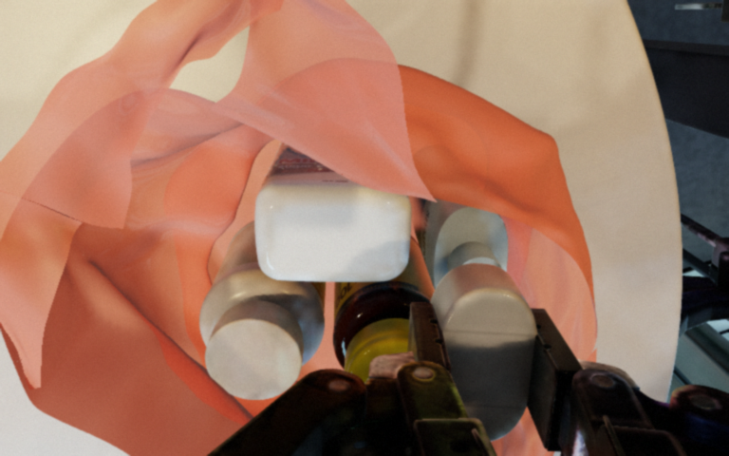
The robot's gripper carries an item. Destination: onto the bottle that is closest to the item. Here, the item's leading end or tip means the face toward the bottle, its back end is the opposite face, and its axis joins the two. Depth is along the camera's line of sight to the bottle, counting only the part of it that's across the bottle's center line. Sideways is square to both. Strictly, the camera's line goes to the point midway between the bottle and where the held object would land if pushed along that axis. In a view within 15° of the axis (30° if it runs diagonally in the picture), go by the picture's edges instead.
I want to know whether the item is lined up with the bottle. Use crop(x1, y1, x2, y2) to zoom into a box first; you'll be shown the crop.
crop(300, 180, 550, 430)
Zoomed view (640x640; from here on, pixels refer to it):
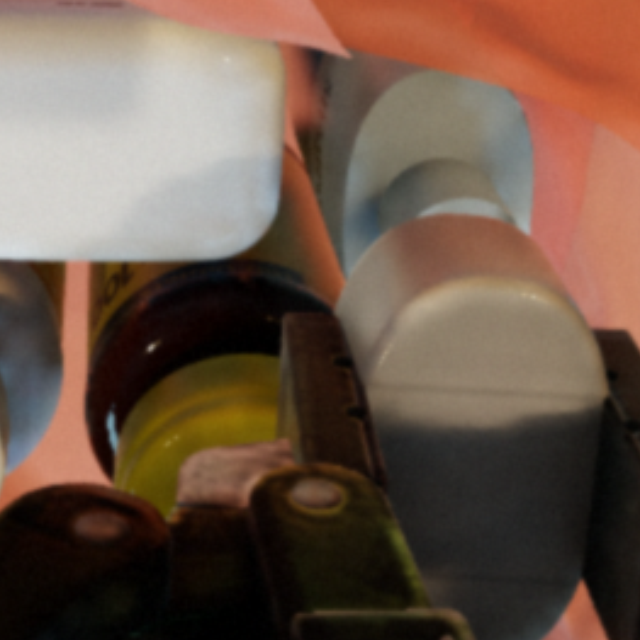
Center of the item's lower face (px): (440, 397)
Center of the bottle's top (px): (460, 257)
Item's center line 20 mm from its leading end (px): (472, 483)
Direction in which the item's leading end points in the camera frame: [0.02, -0.26, 0.96]

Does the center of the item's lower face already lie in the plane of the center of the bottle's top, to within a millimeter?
No
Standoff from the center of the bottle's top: 34.3 mm
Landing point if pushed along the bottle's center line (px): (388, 261)
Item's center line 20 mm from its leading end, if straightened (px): (481, 502)

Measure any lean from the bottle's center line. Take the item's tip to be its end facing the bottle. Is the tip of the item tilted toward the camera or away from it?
away

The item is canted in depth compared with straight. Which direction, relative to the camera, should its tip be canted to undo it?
Toward the camera
